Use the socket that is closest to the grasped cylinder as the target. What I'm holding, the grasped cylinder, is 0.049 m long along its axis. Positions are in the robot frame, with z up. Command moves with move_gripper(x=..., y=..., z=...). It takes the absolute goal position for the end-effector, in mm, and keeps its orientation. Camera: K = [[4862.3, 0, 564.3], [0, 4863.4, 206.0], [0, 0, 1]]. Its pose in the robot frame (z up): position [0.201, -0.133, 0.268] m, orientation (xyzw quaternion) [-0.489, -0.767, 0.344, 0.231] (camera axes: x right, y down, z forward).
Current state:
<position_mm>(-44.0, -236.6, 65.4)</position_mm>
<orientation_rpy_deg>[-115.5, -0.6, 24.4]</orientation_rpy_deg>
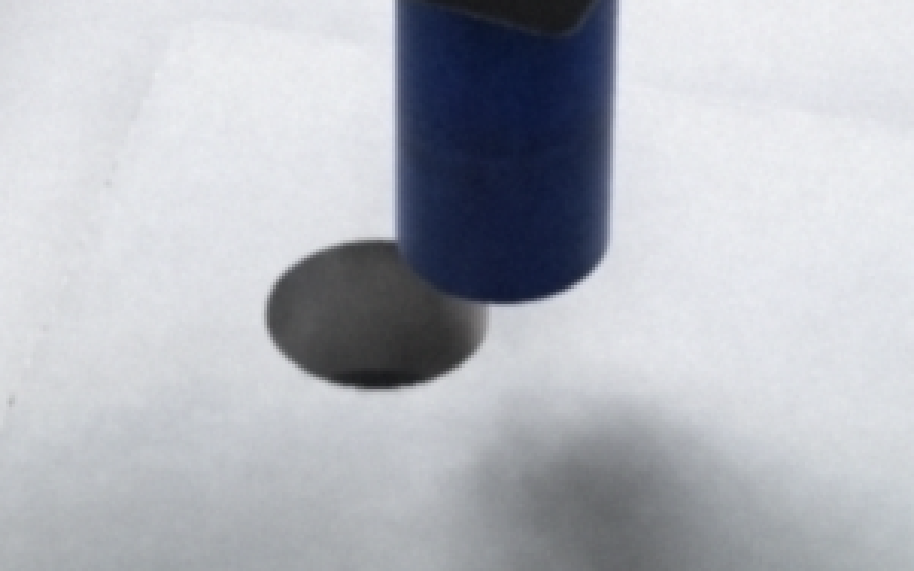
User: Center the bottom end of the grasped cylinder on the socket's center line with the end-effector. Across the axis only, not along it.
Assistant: move_gripper(x=-46.3, y=-247.9, z=65.4)
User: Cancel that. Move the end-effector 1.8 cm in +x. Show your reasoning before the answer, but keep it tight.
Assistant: Now at (-44.0, -236.6, 65.4)
Move by (18.0, 0.0, 0.0)
x: -44.0 + 18.0 = -26.0
y: -236.6 + 0.0 = -236.6
z: 65.4 + 0.0 = 65.4
=> move_gripper(x=-26.0, y=-236.6, z=65.4)
